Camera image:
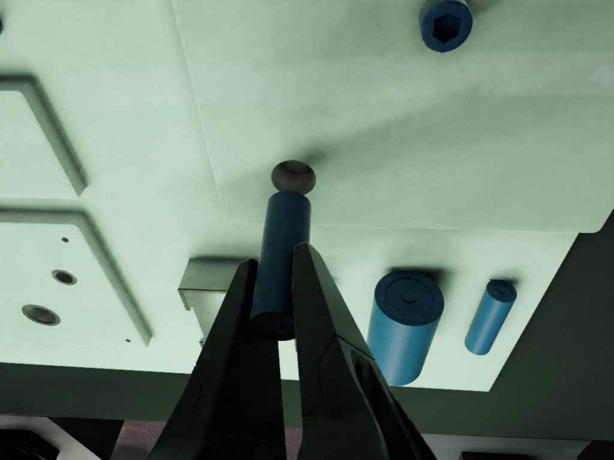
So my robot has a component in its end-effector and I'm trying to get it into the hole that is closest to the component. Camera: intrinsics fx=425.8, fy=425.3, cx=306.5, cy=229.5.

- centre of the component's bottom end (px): (289, 205)
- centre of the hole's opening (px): (293, 178)
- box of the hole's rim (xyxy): [271, 160, 315, 195]
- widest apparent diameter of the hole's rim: 45 px
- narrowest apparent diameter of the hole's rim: 35 px
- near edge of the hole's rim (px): (296, 160)
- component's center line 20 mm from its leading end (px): (285, 248)
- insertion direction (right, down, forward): [0.08, -0.70, 0.71]
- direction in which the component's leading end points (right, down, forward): [0.04, -0.73, 0.68]
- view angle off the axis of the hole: 38°
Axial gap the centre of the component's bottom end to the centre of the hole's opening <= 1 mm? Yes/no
no
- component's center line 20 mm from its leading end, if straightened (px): (282, 246)
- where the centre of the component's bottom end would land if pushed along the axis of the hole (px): (293, 182)
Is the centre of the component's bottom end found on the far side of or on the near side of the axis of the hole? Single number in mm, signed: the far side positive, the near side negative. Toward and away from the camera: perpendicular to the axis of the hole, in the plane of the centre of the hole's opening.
+2
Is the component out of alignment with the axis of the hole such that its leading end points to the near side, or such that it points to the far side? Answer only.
near side
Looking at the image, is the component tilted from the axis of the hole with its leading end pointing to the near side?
yes
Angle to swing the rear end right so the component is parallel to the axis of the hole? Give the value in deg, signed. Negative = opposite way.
-3
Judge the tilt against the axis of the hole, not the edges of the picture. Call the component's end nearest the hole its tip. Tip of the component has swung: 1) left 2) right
1
